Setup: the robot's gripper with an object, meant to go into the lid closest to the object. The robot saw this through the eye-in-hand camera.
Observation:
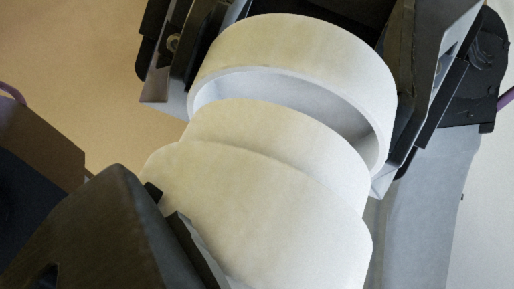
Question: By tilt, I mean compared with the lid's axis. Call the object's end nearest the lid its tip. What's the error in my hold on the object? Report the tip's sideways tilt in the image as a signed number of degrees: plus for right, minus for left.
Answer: 4°

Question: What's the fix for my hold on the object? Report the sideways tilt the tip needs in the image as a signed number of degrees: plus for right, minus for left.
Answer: -4°

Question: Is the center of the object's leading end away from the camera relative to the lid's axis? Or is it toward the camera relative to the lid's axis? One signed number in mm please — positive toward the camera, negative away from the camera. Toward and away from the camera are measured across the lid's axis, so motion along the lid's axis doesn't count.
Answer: 3

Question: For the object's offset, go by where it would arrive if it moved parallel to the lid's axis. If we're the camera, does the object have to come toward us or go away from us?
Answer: away from us

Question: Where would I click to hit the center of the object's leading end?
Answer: (276, 162)

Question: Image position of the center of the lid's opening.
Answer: (283, 136)

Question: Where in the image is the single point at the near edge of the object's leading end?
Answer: (293, 109)

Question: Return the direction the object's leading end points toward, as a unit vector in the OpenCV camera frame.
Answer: [0.35, -0.79, 0.50]

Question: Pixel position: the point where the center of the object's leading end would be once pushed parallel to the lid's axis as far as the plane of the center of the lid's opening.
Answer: (287, 129)

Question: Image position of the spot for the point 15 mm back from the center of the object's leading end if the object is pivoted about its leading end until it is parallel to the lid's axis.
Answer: (247, 252)
